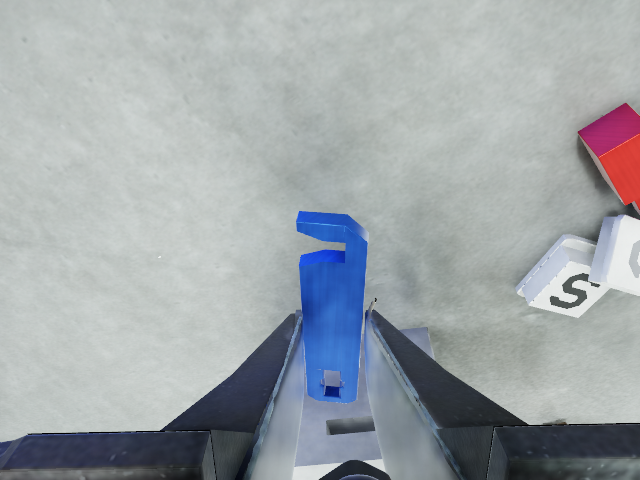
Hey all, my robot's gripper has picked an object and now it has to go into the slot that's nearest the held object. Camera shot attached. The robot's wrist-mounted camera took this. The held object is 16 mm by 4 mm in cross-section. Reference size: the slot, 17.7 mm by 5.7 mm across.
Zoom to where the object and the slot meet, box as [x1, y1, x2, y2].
[210, 250, 440, 480]
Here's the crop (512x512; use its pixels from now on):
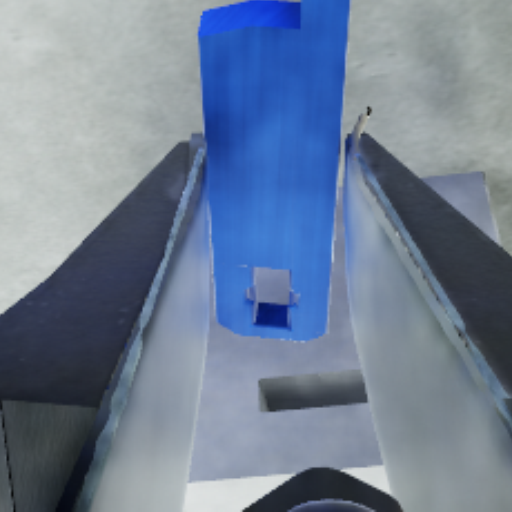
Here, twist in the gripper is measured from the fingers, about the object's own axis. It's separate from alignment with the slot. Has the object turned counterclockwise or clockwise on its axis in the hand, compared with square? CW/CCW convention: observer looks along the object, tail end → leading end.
clockwise
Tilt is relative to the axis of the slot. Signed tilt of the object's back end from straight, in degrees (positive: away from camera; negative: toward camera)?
-3°
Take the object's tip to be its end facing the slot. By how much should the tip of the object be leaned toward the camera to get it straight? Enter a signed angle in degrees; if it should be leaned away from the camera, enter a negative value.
3°
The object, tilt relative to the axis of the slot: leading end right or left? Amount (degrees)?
left, 7 deg
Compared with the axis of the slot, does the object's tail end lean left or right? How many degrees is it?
right, 7 deg
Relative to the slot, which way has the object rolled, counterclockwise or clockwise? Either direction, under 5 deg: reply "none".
clockwise
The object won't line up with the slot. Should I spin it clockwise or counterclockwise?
Spin it 9° counterclockwise.
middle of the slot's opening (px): (314, 390)
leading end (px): (272, 326)
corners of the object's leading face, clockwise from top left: (230, 309), (318, 319), (316, 344), (226, 334)
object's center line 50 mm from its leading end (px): (273, 106)
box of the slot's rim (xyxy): [258, 368, 373, 413]
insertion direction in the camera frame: [0.14, 0.74, 0.66]
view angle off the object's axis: 29 deg
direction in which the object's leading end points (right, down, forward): [0.02, 0.72, 0.69]
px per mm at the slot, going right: 6.4
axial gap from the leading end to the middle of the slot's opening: 19.4 mm
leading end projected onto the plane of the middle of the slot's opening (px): (287, 392)
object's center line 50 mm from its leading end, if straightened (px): (220, 97)
